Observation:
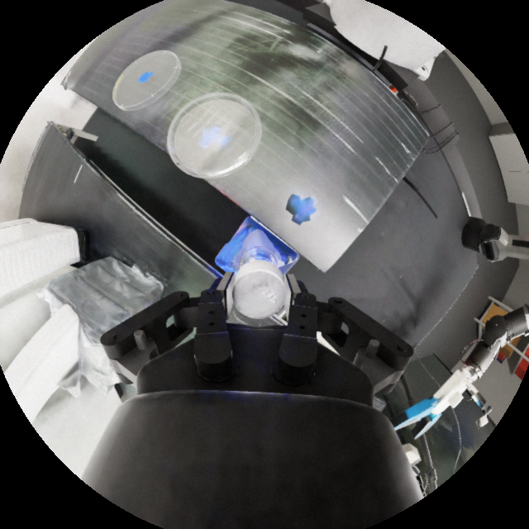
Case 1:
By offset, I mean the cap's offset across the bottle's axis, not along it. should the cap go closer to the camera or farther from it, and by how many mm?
closer to the camera, 3.1 mm
